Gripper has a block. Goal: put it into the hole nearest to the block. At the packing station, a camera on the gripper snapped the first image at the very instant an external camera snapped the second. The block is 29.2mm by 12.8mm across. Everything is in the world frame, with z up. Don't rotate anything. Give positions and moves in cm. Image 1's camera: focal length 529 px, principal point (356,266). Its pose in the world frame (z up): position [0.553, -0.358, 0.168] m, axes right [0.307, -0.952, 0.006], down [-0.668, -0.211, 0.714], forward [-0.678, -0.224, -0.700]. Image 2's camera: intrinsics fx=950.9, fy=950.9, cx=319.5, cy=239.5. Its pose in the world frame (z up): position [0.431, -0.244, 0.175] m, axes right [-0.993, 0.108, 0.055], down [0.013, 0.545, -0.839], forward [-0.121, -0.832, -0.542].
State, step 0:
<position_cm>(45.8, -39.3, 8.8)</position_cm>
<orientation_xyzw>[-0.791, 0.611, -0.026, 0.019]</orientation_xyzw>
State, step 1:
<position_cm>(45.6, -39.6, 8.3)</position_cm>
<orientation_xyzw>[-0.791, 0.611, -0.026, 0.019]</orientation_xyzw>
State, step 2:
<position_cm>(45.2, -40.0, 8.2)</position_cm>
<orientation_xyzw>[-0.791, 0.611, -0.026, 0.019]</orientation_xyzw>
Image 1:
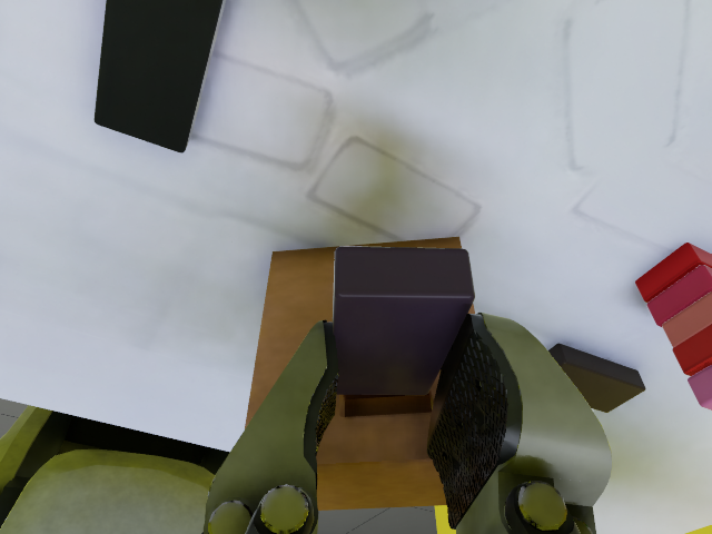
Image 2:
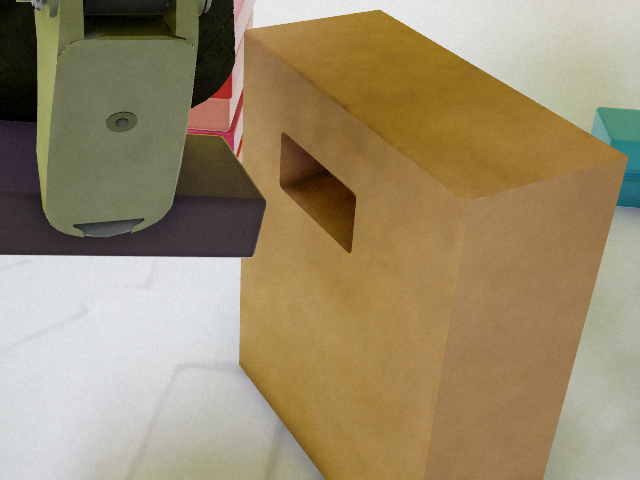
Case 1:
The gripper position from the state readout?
(45.2, -40.0, 8.2)
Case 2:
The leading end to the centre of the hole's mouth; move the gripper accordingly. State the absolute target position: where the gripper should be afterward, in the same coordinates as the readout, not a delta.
(43.6, -40.8, 7.8)
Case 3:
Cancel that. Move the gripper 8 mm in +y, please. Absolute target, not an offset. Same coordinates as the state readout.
(45.2, -39.2, 8.2)
